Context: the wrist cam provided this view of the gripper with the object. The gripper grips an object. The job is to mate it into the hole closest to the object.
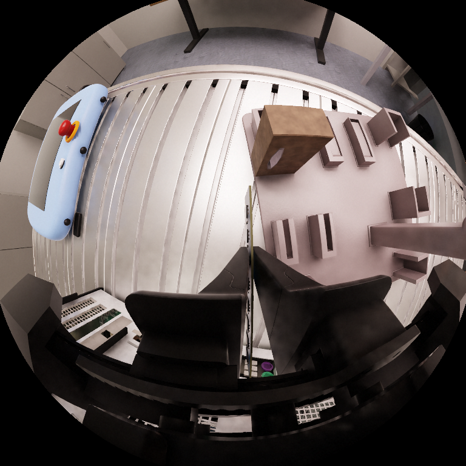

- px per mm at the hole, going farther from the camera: 0.5
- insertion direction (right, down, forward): [-0.14, -0.99, -0.01]
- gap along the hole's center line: 22.6 mm
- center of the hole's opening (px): (274, 160)
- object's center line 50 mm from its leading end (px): (249, 268)
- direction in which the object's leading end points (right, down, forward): [-0.02, -1.00, 0.03]
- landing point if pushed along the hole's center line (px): (242, 161)
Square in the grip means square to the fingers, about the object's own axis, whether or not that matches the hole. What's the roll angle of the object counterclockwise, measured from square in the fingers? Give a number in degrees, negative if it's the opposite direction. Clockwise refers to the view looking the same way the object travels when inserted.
-1
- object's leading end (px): (247, 192)
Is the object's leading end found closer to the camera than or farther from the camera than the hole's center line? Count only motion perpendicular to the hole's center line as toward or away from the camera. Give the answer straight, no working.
closer
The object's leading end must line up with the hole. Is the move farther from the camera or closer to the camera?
farther
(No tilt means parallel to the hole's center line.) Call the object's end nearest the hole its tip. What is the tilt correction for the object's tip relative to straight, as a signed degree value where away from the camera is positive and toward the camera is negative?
-4°
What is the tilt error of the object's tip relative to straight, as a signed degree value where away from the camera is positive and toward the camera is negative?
+4°
